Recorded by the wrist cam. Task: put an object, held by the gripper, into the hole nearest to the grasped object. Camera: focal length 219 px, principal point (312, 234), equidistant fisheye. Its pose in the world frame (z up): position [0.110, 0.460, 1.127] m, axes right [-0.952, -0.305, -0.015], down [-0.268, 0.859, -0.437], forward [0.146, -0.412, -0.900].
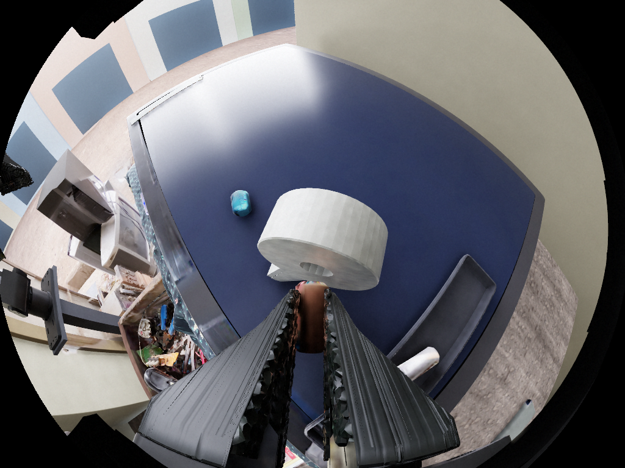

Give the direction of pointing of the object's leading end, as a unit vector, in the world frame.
[0.26, -0.96, 0.07]

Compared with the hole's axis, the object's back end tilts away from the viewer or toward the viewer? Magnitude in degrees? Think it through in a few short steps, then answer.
If it were straight, the object would be seen about 78° from end-on
It's seen about 81° from end-on
Its back end leans 81 - 78 = 3° away from the viewer, so its leading end points toward the viewer
Final answer: away, 3°

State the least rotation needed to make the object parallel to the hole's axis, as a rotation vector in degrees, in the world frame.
[4, 0, -15]

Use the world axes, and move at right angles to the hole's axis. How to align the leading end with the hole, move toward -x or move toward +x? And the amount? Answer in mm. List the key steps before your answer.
Move to the right ≈ -0.5 mm, along [-1.00, 0.00, -0.09]
Move away from the viewer ≈ 1.6 mm, along [0.09, 0.00, -1.00]
x: -0.5 × -1.0 + 1.6 × 0.09 = 0.6 mm
Final answer: +x, 0.6 mm

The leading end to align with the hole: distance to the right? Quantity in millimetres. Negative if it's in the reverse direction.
-0.5

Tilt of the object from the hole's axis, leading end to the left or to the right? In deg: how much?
left, 15°

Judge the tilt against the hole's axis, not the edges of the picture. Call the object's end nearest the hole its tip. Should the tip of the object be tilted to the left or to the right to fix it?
The tip should be tilted to the right.

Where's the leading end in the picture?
(312, 282)

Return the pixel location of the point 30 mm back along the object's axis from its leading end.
(309, 345)

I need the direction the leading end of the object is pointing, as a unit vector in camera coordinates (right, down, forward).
[0.04, -0.93, 0.37]

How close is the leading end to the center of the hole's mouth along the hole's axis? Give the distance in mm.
7.2 mm

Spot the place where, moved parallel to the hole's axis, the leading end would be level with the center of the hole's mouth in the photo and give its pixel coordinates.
(317, 269)

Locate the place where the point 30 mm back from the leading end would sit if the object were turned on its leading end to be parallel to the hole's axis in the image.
(292, 342)

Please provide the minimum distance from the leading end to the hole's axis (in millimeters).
1.7 mm
